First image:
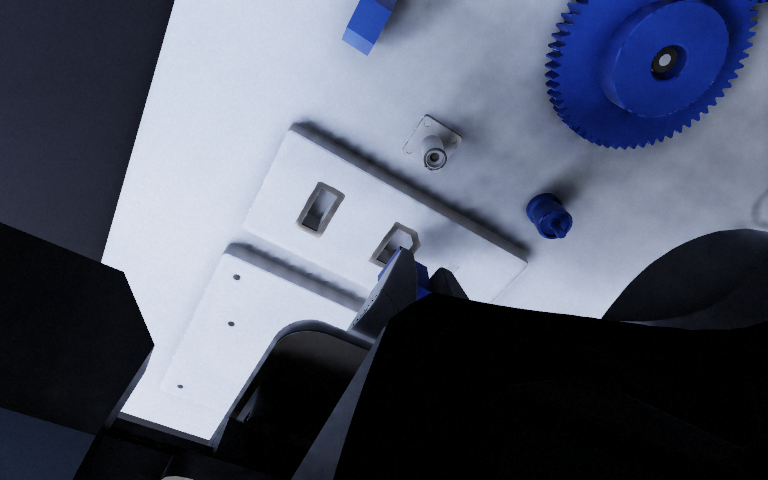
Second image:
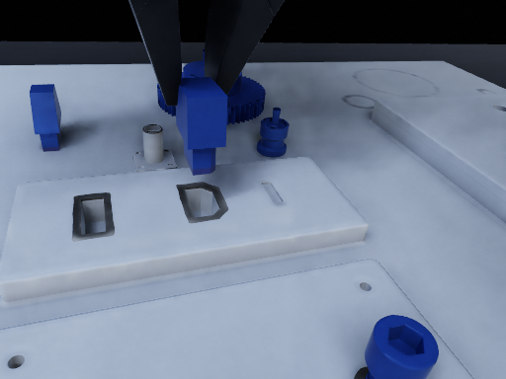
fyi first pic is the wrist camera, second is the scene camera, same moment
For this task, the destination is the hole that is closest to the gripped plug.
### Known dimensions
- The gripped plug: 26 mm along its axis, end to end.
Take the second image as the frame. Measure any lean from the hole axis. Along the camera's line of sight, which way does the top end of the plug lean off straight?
Away from the camera
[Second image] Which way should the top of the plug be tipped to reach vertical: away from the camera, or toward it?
toward
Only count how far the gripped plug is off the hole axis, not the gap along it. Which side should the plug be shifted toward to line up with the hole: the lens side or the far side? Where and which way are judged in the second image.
the lens side
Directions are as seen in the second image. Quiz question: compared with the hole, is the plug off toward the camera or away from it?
Away from it
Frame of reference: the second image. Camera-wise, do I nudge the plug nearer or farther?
nearer
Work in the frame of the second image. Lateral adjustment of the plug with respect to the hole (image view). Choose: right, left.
Right
